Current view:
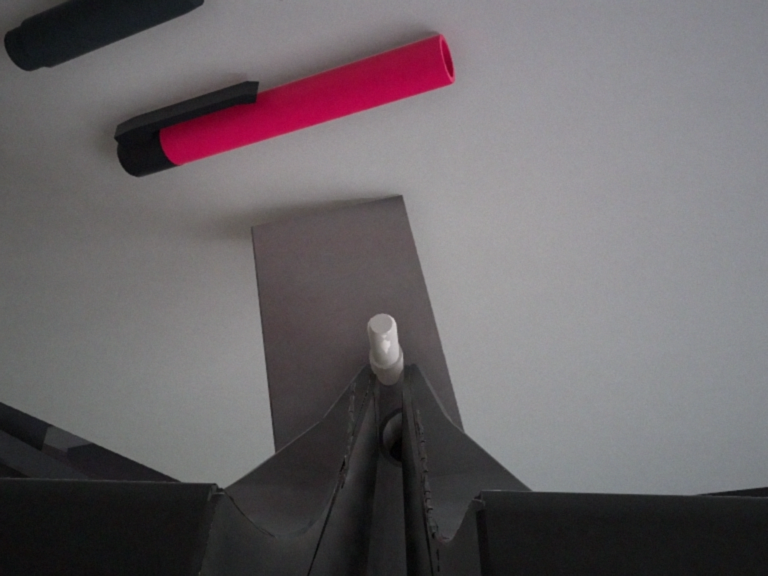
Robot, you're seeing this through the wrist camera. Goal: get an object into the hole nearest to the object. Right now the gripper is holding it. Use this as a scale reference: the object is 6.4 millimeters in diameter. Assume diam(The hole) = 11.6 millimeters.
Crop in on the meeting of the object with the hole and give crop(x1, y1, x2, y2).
crop(250, 220, 500, 470)
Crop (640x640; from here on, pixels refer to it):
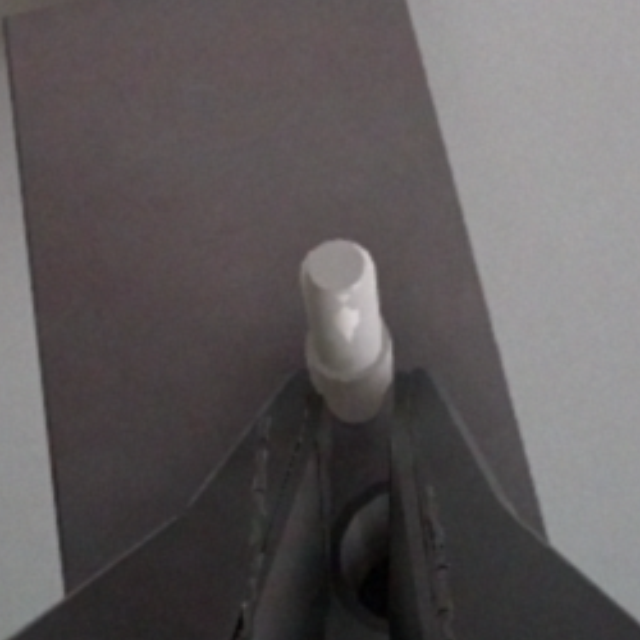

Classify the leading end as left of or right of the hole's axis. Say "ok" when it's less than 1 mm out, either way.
left

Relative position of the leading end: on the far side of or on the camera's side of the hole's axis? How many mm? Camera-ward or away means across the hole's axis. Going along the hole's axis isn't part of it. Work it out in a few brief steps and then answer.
Leading end at (355, 397), hole at (409, 554)
Gap along the axis ≈ 13.0 mm
Pushed straight in, it lands at (369, 464)
Its miss has a component of 96.7 px away from the camera
Scale that way ≈ 11.2 px/mm
Offset = 96.7 / 11.2 = 8.6 mm
So: far side, 8.6 mm

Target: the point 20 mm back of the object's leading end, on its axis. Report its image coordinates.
(338, 279)

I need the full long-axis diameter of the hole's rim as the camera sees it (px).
141 px

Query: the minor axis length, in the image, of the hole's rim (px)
132 px

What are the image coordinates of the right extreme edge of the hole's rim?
(478, 540)

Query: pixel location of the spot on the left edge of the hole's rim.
(340, 569)

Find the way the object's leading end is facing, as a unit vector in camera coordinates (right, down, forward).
[0.07, 0.52, 0.85]

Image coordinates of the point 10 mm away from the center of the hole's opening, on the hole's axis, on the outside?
(400, 508)

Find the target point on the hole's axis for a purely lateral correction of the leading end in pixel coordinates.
(397, 493)

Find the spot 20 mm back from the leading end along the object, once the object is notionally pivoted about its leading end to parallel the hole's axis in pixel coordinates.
(329, 273)

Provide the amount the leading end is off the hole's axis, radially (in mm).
8.8 mm
